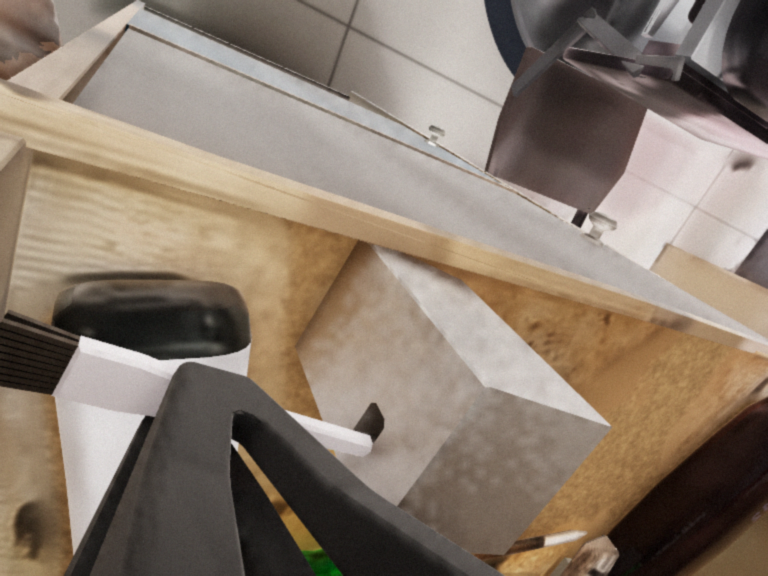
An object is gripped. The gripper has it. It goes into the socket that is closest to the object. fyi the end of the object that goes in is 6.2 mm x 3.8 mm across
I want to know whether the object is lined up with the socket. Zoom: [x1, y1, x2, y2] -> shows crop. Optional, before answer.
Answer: [300, 380, 460, 540]
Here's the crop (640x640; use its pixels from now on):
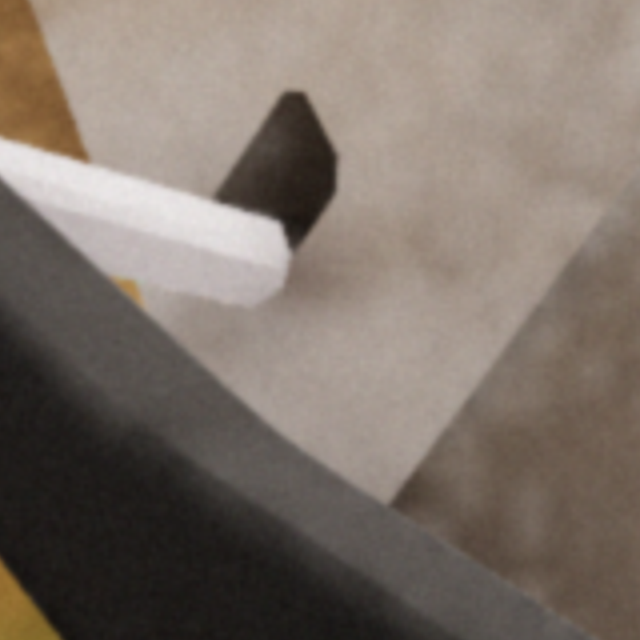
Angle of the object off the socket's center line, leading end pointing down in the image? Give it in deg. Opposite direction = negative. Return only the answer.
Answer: +2.9
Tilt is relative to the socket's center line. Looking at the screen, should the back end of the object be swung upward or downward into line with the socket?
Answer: downward
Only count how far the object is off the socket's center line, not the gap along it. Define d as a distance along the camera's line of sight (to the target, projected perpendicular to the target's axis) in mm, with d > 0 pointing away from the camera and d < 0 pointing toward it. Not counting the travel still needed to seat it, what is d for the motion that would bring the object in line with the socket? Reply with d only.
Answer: 2
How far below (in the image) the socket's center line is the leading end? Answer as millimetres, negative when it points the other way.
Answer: +4
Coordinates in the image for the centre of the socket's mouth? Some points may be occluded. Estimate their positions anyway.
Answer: (272, 195)
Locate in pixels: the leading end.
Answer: (277, 268)
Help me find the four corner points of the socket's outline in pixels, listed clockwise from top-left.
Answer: (295, 74), (348, 175), (248, 320), (202, 213)
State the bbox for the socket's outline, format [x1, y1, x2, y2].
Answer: [202, 74, 348, 320]
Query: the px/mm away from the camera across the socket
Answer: 10.0
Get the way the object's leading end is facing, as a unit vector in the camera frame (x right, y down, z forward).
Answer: [0.77, 0.37, 0.52]
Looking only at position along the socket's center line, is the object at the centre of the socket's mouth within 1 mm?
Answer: Yes
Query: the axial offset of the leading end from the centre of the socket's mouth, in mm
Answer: 0 mm
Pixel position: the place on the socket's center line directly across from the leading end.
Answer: (271, 195)
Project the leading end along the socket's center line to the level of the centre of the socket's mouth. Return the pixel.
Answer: (278, 268)
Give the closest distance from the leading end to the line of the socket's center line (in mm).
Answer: 4 mm
